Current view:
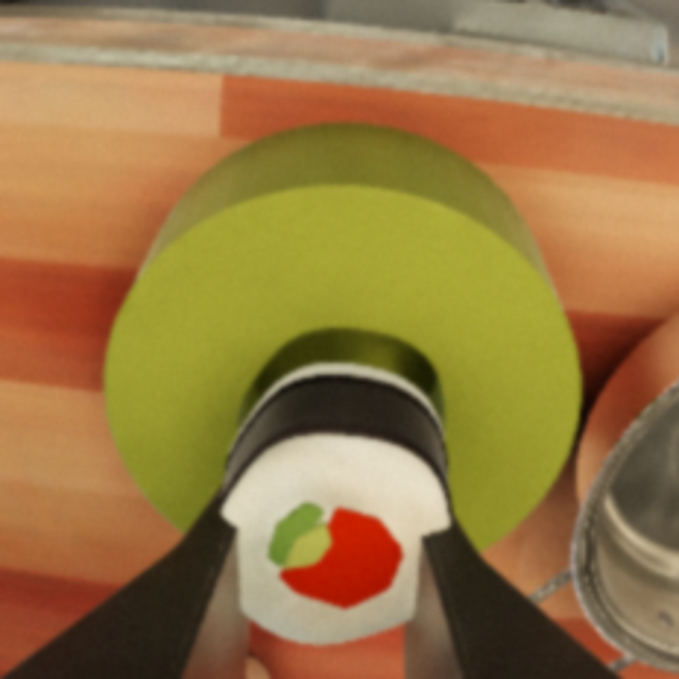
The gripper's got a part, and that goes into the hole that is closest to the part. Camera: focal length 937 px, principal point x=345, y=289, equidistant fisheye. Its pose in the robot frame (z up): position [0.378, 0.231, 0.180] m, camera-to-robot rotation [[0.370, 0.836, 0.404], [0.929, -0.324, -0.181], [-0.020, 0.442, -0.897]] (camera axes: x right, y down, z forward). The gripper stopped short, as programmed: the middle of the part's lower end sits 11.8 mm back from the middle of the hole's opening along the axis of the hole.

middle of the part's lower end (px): x=336, y=456
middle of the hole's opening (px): x=341, y=416
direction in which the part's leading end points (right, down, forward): [0.02, -0.26, 0.97]
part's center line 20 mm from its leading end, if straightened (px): x=332, y=539
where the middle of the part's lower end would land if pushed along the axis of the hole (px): x=338, y=415
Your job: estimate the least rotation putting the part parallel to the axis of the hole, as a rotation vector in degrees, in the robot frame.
[4, 11, 0]
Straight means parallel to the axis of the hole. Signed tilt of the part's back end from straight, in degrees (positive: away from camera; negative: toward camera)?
-11°
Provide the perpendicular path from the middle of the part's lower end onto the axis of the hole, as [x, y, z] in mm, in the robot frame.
[0.3, 0.3, 0.0]
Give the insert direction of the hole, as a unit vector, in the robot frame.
[0.00, 0.00, -1.00]
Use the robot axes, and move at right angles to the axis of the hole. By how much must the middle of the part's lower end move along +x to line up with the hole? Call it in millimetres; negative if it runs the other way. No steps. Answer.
+0.3
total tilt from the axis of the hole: 11°
